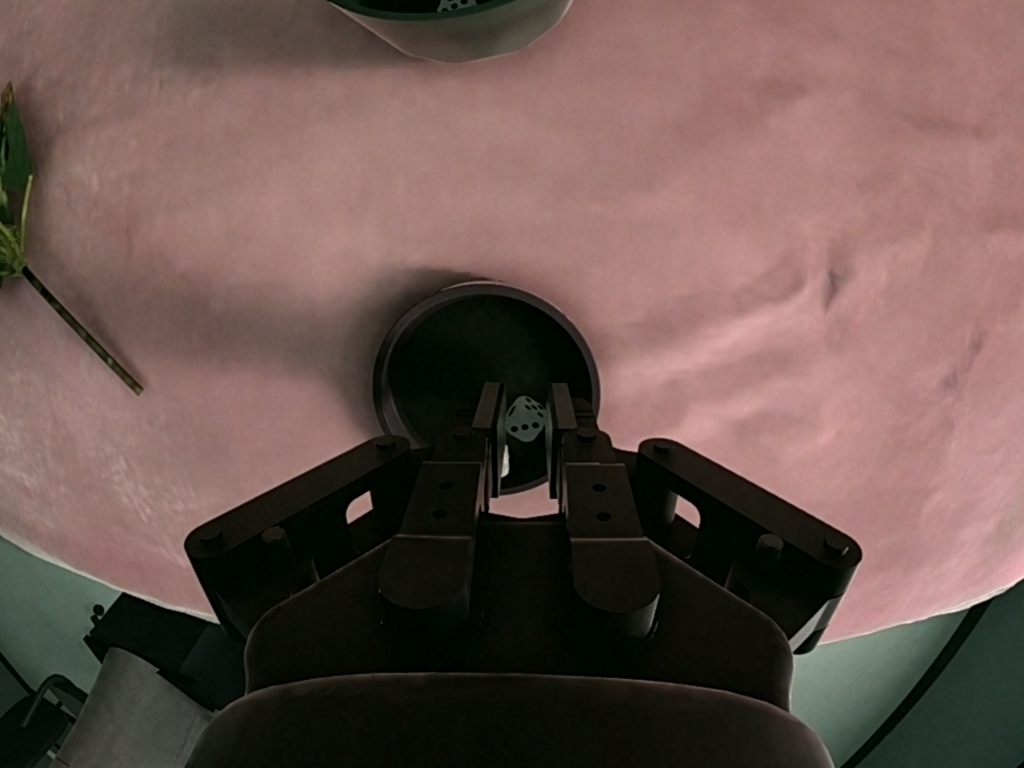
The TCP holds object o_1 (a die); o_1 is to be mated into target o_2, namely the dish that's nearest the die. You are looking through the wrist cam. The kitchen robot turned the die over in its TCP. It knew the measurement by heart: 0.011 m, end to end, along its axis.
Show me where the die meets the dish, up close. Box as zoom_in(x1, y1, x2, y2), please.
zoom_in(180, 140, 740, 700)
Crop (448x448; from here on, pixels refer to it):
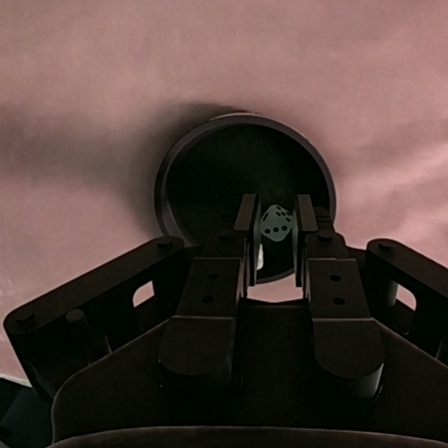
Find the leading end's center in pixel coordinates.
(276, 216)
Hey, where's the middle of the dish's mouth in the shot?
(243, 208)
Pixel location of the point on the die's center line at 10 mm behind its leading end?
(276, 228)
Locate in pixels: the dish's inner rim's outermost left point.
(160, 195)
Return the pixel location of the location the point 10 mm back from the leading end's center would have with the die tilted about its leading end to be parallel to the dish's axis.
(276, 227)
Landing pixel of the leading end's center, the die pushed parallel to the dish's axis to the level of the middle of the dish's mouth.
(276, 211)
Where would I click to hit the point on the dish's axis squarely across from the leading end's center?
(241, 213)
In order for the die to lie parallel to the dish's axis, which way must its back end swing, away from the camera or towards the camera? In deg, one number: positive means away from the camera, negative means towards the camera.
-5
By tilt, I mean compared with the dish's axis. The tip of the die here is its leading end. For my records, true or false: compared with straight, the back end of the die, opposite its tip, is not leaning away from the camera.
False
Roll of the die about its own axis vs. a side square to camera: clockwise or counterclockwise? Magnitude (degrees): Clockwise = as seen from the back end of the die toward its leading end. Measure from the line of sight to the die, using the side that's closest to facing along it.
31° clockwise
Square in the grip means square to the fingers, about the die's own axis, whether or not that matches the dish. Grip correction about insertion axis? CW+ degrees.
-33°
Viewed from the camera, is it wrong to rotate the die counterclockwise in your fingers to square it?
No
